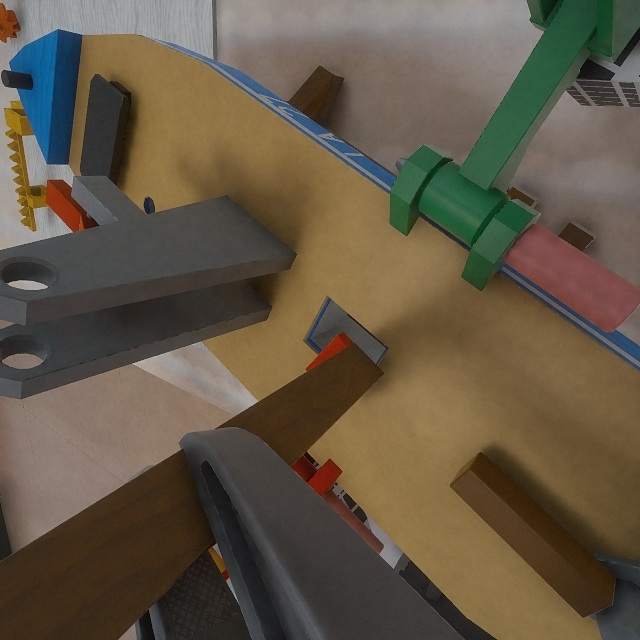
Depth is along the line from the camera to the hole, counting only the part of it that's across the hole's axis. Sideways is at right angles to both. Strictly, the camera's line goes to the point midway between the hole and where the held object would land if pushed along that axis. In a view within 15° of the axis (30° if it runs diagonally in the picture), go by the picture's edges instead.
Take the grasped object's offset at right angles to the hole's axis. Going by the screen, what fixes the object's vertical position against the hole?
Bring it higher
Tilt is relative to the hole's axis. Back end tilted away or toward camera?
toward
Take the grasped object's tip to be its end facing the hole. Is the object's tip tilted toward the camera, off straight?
No.
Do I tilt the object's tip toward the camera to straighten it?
Yes.
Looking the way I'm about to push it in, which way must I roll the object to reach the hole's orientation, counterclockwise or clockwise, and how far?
Counterclockwise, 8°.
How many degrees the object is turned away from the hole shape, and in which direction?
8° clockwise
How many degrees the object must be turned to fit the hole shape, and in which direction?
8° counterclockwise
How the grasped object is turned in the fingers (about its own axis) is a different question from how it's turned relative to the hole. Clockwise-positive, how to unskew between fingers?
-7°
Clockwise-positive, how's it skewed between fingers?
+7°
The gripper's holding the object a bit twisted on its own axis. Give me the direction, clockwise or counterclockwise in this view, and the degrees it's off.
Clockwise, 7°
